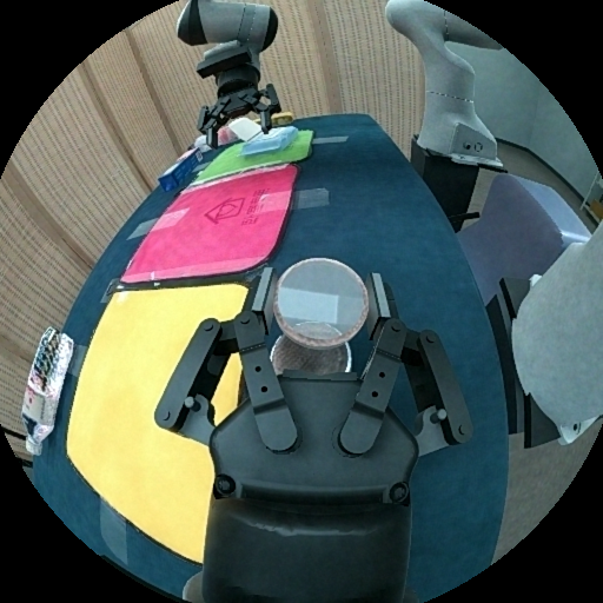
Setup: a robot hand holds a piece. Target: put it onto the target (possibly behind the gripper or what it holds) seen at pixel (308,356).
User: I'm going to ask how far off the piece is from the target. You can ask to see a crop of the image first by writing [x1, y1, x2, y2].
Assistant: [230, 180, 470, 420]
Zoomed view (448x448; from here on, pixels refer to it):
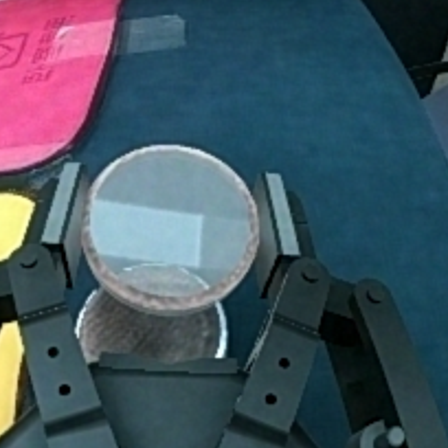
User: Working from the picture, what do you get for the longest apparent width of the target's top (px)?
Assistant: 145 px
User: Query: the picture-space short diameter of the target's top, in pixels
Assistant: 133 px
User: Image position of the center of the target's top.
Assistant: (147,328)
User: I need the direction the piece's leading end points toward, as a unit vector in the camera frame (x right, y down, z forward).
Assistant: [0.02, 0.41, 0.91]
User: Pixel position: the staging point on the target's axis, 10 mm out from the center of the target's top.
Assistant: (143,319)
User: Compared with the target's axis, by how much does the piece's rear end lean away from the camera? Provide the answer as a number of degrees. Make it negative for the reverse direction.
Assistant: -11
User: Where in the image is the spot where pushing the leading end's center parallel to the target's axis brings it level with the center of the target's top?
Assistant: (175,261)
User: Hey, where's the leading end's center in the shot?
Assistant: (169,230)
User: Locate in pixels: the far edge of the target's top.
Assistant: (130,267)
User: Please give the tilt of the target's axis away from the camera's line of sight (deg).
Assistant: 21 degrees
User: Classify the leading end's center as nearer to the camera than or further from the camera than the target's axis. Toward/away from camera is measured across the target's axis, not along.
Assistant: further
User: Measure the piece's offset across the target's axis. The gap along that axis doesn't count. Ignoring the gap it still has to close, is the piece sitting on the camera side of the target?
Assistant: No
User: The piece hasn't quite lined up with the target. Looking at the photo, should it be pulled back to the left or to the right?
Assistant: It should be pulled back to the left.
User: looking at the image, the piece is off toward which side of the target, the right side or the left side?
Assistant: the right side
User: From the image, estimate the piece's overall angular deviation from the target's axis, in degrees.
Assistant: 13 degrees
